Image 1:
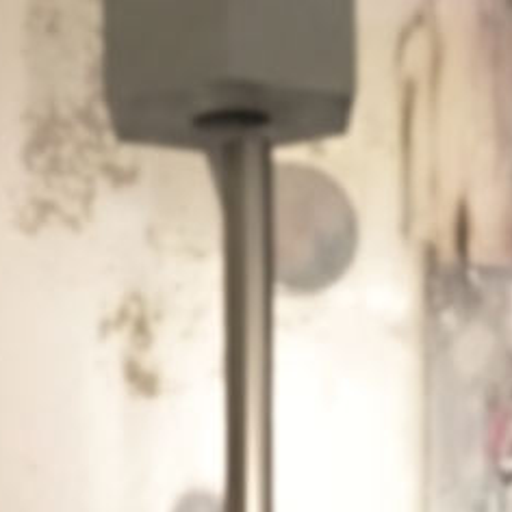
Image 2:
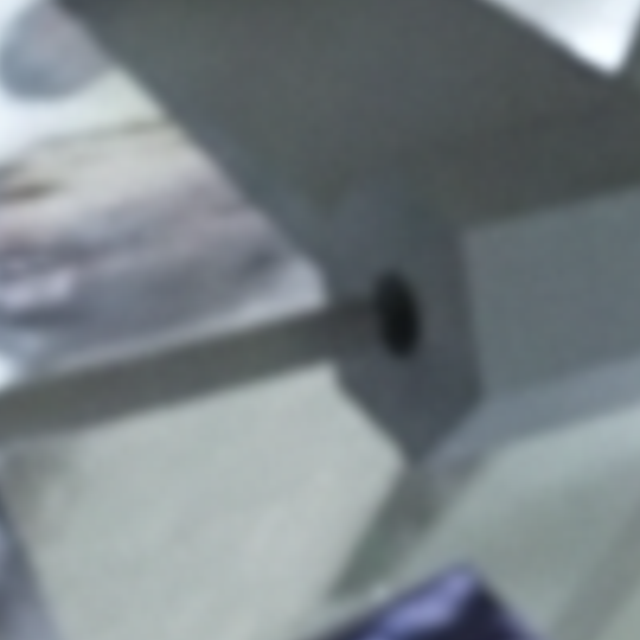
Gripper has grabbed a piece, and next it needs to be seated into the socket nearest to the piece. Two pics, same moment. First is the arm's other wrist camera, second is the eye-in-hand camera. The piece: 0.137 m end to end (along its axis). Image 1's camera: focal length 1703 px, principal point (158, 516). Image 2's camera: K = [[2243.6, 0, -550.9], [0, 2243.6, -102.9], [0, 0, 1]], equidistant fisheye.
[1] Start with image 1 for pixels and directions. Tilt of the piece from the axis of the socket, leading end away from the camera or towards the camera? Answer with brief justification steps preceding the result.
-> If it were straight, the piece would be seen about 75° from end-on
It's seen about 72° from end-on
Its back end leans 75 - 72 = 3° towards the camera, so its leading end points away from the camera
Answer: away
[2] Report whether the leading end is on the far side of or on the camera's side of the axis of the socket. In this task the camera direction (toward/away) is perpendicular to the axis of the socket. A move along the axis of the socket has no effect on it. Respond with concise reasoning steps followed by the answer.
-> Image 1: leading end at (247, 141), socket at (230, 120)
Image 2: leading end at (365, 323), socket at (395, 315)
Let g be the gap along the axis, d the offset away from image 1's camera, and s the offset to the right in image 1
s ≈ 1.5 mm
In image 1 it looks 1.9 mm out along the axis: 0.96 g + 0.28 d = 1.9
In image 2 it looks 0.0 mm across the axis (down is positive): -0.62 d + 0.79 s = 0.0
Solving: g = 1.4 mm, d = 1.9 mm
Answer: far side
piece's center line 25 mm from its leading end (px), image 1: (252, 414)
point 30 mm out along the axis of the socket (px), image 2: (55, 396)
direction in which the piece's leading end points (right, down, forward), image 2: [0.96, -0.14, 0.23]
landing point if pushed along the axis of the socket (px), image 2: (380, 319)
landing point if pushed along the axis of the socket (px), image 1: (247, 125)
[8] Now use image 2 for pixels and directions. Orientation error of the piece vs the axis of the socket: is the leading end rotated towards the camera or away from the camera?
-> away
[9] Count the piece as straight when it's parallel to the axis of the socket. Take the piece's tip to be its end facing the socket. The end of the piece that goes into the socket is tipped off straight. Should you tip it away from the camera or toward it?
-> toward
